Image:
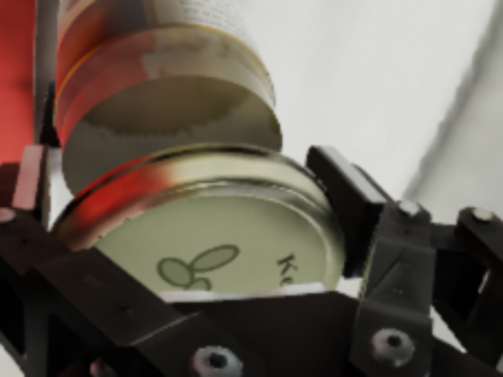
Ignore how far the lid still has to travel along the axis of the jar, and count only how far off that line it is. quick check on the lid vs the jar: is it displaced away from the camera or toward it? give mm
toward the camera, 4 mm
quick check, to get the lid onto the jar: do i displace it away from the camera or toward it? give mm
away from the camera, 4 mm
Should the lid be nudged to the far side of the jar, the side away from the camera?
Yes
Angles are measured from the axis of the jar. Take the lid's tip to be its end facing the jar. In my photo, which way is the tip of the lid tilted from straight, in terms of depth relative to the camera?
Away from the camera
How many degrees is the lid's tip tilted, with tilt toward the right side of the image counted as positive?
-2.4°
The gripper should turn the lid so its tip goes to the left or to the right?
So the tip goes to the right.
